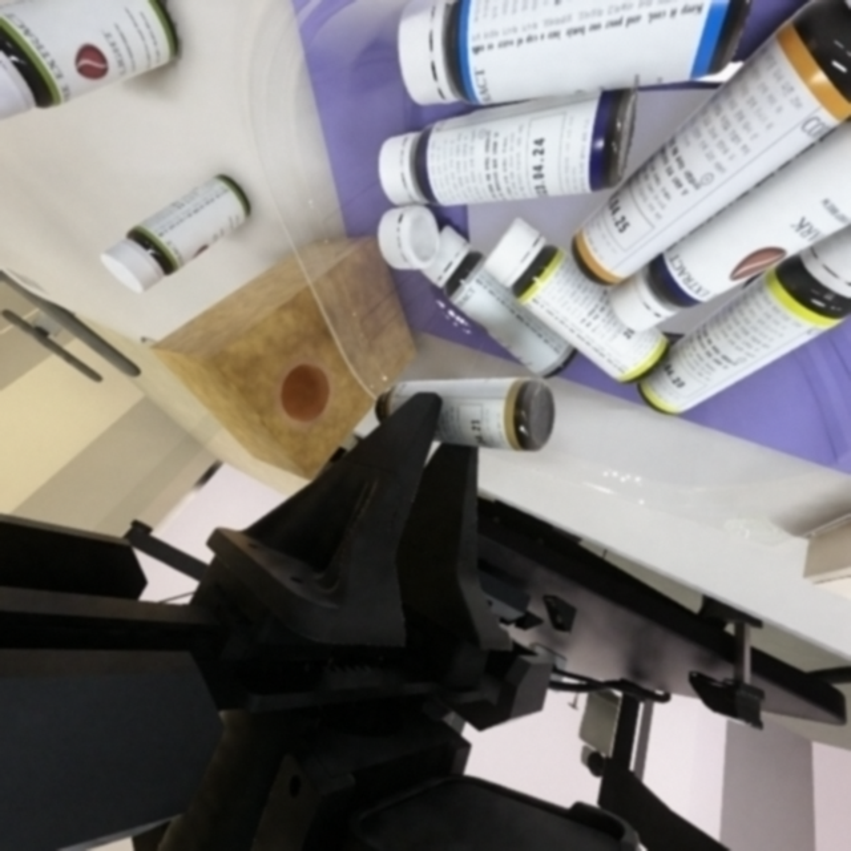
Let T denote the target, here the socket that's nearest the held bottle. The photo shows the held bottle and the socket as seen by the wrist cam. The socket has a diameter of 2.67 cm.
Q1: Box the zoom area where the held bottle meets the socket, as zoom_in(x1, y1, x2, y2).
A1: zoom_in(150, 210, 580, 640)
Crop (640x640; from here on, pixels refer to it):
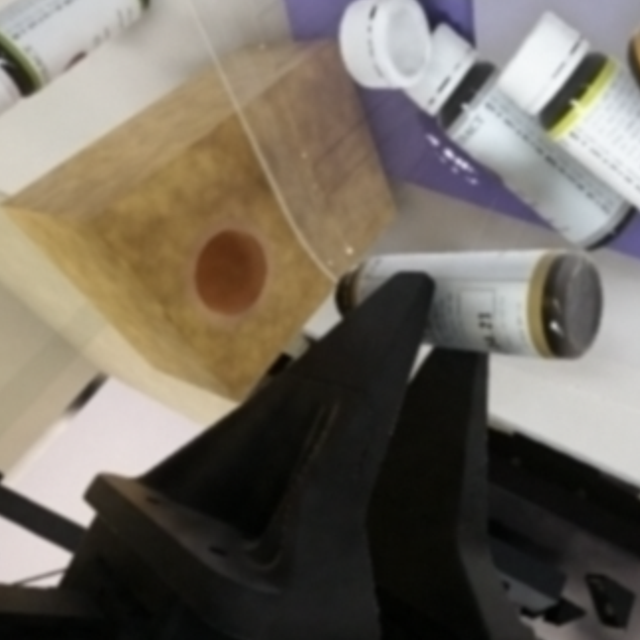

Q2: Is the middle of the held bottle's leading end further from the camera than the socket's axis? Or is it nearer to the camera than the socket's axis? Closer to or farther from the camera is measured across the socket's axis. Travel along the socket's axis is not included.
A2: Further

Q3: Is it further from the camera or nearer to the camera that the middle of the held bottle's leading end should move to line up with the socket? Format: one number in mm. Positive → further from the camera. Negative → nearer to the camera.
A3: -15.4

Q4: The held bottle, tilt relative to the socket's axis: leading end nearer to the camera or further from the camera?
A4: Further

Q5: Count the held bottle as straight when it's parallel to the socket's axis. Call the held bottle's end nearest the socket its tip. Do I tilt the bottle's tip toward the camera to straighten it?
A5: Yes.

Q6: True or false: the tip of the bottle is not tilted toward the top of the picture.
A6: True

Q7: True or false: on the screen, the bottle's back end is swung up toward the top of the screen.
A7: True
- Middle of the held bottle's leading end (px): (355, 296)
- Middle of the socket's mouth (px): (233, 273)
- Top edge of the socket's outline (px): (242, 230)
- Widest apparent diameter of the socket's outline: 88 px
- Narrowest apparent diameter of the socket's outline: 70 px
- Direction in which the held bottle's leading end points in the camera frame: [-0.75, -0.06, 0.66]
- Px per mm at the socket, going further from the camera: 2.7
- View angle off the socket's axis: 40 degrees

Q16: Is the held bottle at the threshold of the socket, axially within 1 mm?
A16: No
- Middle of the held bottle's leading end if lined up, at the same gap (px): (320, 293)
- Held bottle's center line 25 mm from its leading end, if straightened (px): (427, 312)
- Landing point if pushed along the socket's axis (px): (271, 278)
